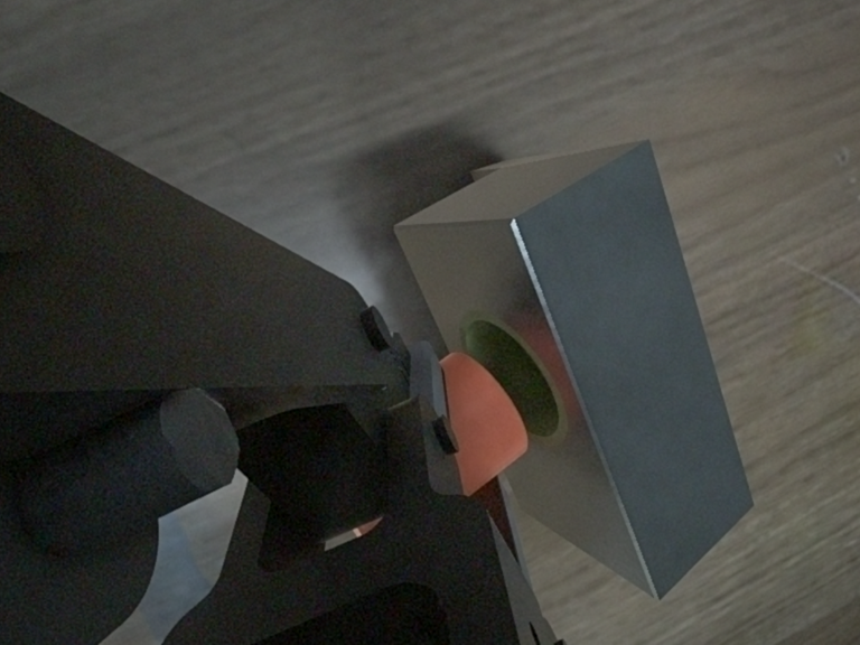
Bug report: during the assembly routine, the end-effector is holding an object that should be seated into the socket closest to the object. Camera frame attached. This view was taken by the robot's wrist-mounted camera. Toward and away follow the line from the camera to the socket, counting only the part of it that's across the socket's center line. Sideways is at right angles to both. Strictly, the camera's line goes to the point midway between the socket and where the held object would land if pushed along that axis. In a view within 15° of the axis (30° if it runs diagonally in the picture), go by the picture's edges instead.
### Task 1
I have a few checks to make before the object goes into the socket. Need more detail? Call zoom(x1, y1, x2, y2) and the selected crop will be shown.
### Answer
zoom(360, 270, 640, 550)
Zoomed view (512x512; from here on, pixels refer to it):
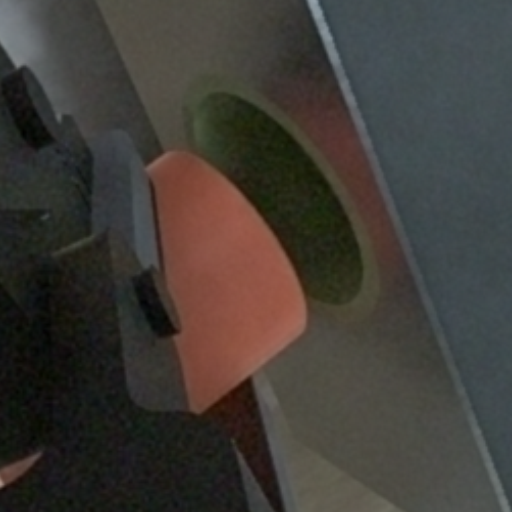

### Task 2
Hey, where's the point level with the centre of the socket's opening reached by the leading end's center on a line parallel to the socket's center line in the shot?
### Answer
(251, 228)

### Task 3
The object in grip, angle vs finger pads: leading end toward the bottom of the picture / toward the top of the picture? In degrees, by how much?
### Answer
0°

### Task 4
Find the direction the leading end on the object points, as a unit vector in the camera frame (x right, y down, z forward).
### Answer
[0.79, -0.52, 0.32]

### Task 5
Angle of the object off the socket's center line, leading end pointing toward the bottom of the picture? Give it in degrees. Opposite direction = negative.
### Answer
-1

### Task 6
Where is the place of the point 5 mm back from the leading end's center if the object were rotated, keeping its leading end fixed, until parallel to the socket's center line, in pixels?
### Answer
(198, 267)

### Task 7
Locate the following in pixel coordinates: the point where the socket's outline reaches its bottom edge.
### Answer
(348, 303)

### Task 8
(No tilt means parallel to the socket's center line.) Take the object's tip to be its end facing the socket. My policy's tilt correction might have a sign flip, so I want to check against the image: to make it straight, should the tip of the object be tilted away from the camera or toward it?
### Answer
The tip should be tilted away from the camera.

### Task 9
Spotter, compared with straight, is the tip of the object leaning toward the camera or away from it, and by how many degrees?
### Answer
Toward the camera, 2°

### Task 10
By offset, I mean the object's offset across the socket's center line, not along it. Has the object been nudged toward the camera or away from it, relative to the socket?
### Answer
Away from it

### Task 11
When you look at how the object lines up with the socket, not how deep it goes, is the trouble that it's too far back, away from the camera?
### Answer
Yes

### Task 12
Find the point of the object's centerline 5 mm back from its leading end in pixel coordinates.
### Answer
(198, 267)

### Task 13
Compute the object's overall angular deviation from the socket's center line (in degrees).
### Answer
2°
